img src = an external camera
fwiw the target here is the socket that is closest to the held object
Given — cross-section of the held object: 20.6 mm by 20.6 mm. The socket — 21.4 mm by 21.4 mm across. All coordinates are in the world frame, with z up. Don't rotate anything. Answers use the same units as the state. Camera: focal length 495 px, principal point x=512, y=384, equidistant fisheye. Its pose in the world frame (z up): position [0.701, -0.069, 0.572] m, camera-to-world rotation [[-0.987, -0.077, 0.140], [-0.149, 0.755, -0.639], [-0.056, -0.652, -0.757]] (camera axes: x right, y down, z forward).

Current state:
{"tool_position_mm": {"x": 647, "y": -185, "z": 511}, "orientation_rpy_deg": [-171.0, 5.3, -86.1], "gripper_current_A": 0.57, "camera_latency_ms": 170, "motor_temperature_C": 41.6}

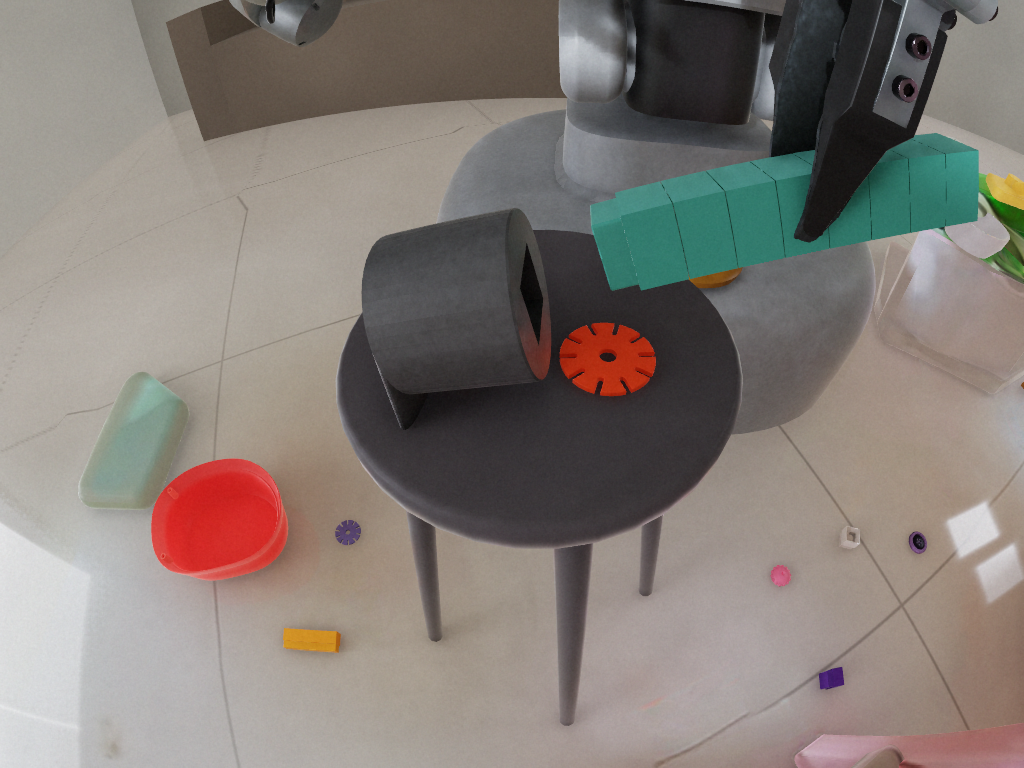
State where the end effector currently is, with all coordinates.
{"x": 647, "y": -185, "z": 511}
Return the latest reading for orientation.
[-171.0, 5.3, -86.1]
